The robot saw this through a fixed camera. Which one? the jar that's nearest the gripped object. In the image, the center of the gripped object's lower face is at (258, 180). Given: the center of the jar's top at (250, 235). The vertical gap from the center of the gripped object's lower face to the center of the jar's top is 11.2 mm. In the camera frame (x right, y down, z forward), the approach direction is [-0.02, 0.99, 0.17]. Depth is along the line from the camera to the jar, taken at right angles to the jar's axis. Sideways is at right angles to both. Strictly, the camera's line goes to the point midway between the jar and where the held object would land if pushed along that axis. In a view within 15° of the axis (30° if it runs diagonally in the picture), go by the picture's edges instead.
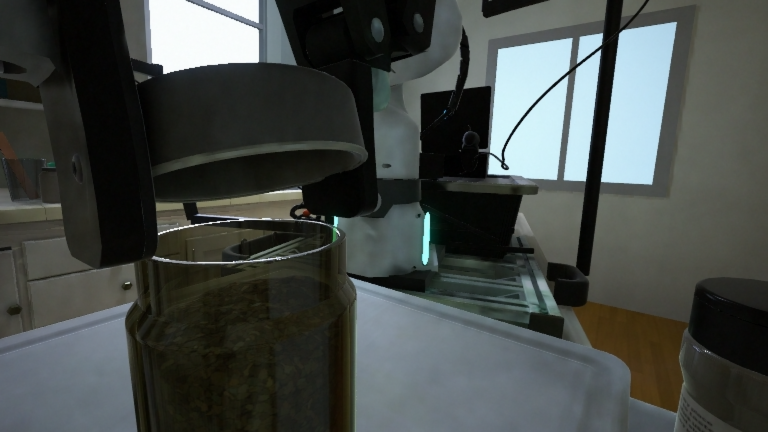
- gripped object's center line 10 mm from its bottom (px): (248, 131)
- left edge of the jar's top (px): (135, 242)
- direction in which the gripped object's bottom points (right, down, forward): [0.21, 0.98, 0.00]
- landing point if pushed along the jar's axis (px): (261, 234)

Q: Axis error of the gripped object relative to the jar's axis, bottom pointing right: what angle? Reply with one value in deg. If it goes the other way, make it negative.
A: 9

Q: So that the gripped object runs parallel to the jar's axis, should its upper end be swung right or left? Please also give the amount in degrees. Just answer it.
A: right, 9°

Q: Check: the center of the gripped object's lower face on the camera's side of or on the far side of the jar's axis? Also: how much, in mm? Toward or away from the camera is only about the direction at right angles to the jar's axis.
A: far side, 0.2 mm

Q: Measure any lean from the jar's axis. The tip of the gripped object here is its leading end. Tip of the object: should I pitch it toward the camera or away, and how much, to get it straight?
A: Away, 14°
